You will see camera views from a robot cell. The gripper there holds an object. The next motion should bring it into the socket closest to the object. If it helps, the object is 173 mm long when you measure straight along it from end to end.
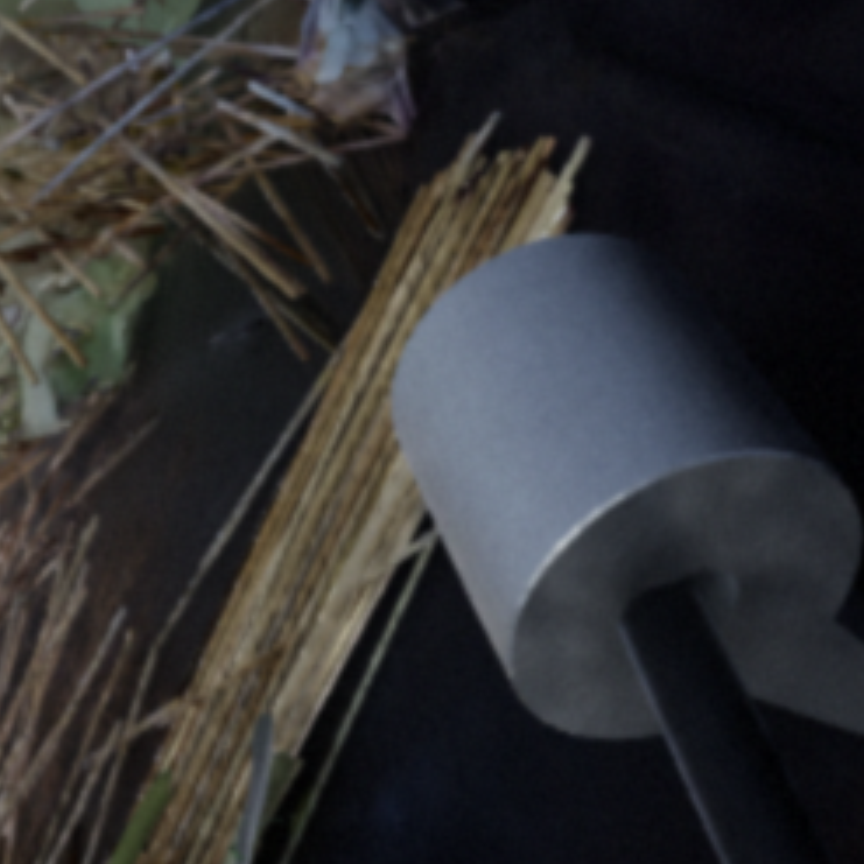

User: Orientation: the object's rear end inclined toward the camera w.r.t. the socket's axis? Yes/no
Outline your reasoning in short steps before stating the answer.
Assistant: Leading end at (661, 616)
30 mm back along its center line: (737, 781)
If it were straight, that would be at (760, 776)
The difference has a component of 6.1 px toward the camera
At about 4.06 px/mm, that's 6.1 / 4.06 = 1.5 mm
Its rear end leans asin(1.5 / 30) = 3° that way, so its leading end points away from the camera
So: Yes

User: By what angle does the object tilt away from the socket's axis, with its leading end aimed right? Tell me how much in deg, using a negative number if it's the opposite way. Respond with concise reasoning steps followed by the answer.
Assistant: Leading end at (661, 616)
30 mm back along its center line: (737, 781)
If it were straight, that would be at (760, 776)
The difference has a component of 21.6 px left
At about 7.99 px/mm, that's 21.6 / 7.99 = 2.7 mm
Its rear end leans asin(2.7 / 30) = 5° that way, so its leading end points right
So: 5

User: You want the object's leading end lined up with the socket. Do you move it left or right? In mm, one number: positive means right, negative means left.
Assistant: 4.6

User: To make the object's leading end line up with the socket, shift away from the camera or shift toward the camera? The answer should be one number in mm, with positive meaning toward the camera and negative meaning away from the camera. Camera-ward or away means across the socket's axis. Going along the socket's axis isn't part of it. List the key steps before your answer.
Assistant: Leading end at (661, 616), socket at (693, 607)
Gap along the axis ≈ 5.7 mm
Pushed straight in, it lands at (644, 588)
Its miss has a component of 41.2 px toward the camera
Scale that way ≈ 4.33 px/mm
Offset = 41.2 / 4.33 = 9.5 mm
So: -9.5

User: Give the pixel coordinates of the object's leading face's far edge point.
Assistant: (676, 640)

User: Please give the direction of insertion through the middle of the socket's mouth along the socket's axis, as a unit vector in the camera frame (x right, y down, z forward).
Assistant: [-0.46, -0.51, 0.73]

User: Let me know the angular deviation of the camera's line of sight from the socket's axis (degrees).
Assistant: 53°

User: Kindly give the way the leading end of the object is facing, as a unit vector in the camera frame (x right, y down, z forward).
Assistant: [-0.36, -0.52, 0.77]
